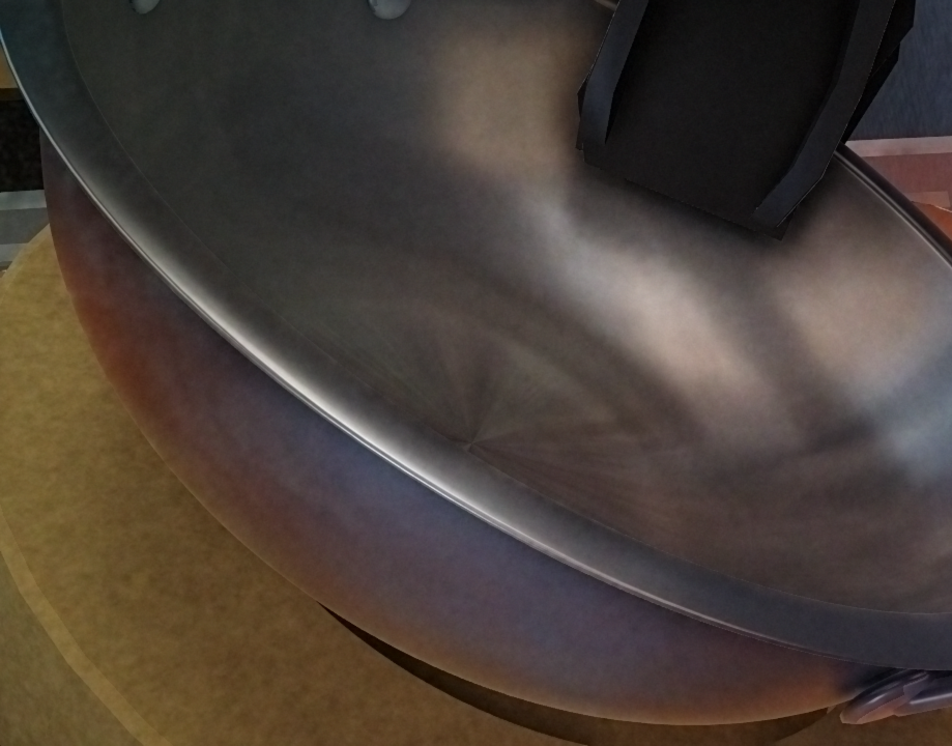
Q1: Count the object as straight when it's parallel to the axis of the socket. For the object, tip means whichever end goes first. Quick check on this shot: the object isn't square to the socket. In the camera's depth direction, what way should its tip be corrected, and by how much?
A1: Away from the camera, 3°
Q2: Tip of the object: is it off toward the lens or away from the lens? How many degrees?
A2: Toward the lens, 3°
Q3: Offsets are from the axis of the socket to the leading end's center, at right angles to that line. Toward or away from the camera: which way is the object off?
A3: Toward the camera
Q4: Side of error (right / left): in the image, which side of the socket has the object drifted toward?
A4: Left
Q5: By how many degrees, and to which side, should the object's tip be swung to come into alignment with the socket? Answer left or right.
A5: 5 degrees, right
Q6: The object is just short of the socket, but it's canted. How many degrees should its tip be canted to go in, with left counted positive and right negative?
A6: -5°
